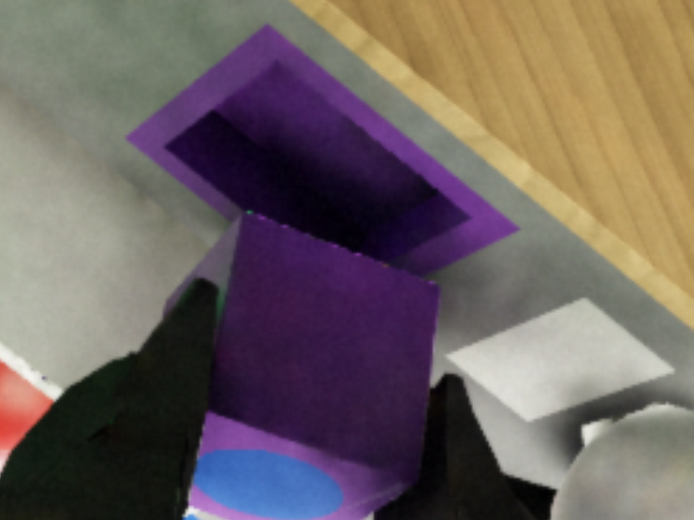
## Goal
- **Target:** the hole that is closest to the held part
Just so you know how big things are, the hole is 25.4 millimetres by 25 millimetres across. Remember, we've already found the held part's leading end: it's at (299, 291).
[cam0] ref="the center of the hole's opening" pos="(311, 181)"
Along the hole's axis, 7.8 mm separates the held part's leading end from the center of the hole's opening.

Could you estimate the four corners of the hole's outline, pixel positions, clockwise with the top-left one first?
(161, 143), (279, 59), (475, 221), (338, 287)
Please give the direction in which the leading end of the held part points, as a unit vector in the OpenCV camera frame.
[0.21, -0.78, 0.59]
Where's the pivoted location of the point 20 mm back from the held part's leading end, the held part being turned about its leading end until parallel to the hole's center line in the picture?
(214, 446)
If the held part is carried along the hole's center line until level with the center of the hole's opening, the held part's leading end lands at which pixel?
(329, 235)
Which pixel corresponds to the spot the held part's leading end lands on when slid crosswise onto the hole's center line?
(279, 236)
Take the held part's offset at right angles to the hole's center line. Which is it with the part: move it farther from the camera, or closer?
Move it closer to the camera, 7.5 mm.
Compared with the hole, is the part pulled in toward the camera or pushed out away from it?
Pushed out
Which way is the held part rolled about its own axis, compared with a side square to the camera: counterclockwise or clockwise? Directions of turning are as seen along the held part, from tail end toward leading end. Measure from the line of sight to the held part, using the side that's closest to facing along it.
clockwise
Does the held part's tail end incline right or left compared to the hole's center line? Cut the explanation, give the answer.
right
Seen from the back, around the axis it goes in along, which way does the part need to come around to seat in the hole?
Clockwise
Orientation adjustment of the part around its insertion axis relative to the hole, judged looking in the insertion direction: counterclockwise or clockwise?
clockwise
